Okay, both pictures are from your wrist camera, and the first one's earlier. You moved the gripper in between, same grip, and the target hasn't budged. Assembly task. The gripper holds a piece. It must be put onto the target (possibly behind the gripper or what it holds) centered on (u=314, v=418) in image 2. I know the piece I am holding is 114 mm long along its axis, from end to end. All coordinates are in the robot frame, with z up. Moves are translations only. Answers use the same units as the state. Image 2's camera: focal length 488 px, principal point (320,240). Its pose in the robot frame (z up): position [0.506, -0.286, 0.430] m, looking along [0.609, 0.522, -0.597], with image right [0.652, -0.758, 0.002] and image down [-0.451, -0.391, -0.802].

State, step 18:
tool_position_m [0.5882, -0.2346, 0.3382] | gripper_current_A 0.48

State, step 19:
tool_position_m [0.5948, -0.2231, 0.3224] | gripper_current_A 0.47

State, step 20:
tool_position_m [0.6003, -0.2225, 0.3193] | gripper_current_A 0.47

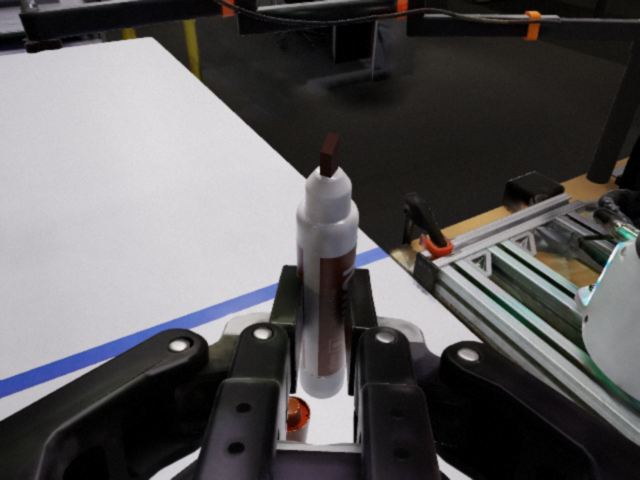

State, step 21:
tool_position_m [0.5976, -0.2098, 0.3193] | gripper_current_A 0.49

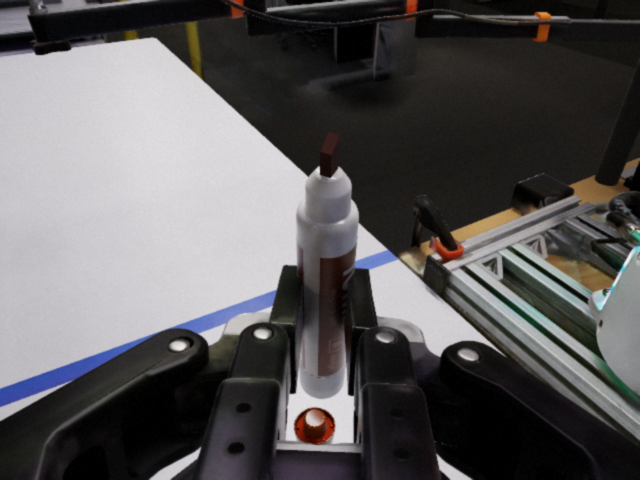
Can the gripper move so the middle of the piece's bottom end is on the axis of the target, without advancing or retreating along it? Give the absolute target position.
[0.5972, -0.2061, 0.3193]
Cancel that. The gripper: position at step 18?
[0.5882, -0.2346, 0.3382]
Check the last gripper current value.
0.49 A
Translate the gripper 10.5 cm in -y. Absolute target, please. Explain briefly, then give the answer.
Now at [0.5976, -0.2098, 0.3193]
Move by [0.0000, -0.1050, 0.0000]
x: 0.5976 + 0.0000 = 0.5976
y: -0.2098 - 0.1050 = -0.3148
z: 0.3193 + 0.0000 = 0.3193
=> [0.5976, -0.3148, 0.3193]
